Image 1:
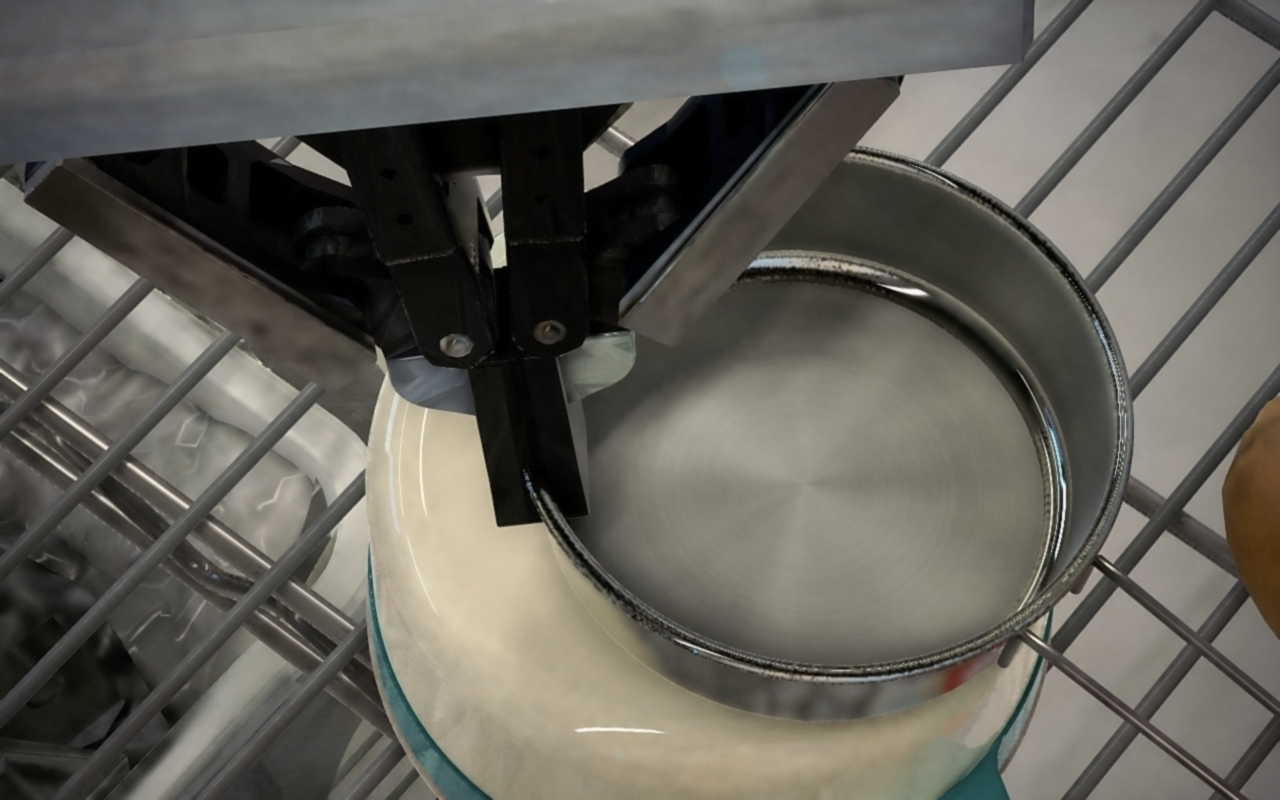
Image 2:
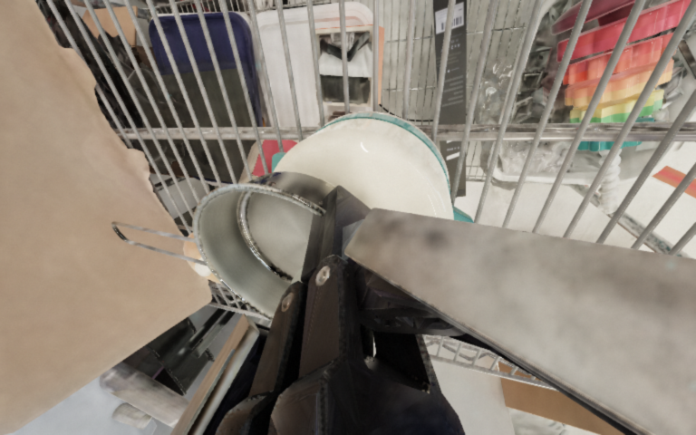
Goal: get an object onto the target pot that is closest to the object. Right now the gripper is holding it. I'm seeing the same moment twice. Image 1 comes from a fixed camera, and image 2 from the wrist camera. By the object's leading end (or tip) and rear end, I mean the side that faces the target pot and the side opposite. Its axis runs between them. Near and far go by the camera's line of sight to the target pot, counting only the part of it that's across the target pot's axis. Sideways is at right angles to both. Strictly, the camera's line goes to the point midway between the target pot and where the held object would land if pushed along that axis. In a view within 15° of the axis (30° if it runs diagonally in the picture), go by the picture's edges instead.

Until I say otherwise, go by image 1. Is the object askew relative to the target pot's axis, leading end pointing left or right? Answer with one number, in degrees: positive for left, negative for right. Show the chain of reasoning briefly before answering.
Leading end at (804, 488)
20 mm back along its center line: (817, 427)
If it were straight, that would be at (811, 428)
The difference has a component of 6.2 px right
At about 6.25 px/mm, that's 6.2 / 6.25 = 1.0 mm
Its rear end leans asin(1.0 / 20) = 3° that way, so its leading end points left
=> 3
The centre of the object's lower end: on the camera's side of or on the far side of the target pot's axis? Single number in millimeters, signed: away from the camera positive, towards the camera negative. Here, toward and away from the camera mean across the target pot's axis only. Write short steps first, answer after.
Image 1: leading end at (804, 488), target pot at (719, 444)
Image 2: leading end at (308, 239), target pot at (348, 235)
Let g be the gap along the axis, d the offset away from image 1's camera, and s the offset to the right in image 1
s ≈ 14.9 mm
In image 1 it looks -6.4 mm out along the axis: 0.49 g + 0.87 d - 0.02 s = -6.4
In image 2 it looks -20.5 mm across the axis (right is positive): 0.83 d - 0.56 s = -20.5
Solving: g = 13.6 mm, d = -14.6 mm
=> -14.6
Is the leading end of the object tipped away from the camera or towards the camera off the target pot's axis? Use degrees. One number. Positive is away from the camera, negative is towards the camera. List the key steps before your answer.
Leading end at (804, 488)
20 mm back along its center line: (817, 427)
If it were straight, that would be at (811, 428)
The difference has a component of 2.3 px away from the camera
At about 5.44 px/mm, that's 2.3 / 5.44 = 0.4 mm
Its rear end leans asin(0.4 / 20) = 1° that way, so its leading end points towards the camera
=> -1
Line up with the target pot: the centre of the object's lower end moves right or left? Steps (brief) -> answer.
Leading end at (804, 488), target pot at (719, 444)
Gap along the axis ≈ 14.0 mm
Pushed straight on, it lands at (800, 527)
Its miss has a component of 88.3 px right
Scale that way ≈ 5.93 px/mm
Offset = 88.3 / 5.93 = 14.9 mm
=> Left
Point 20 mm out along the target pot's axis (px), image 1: (723, 385)
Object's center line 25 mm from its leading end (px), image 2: (286, 271)
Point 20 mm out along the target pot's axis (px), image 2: (338, 256)
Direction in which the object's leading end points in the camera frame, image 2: [0.30, -0.56, 0.78]
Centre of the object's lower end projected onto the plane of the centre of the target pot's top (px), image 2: (317, 226)
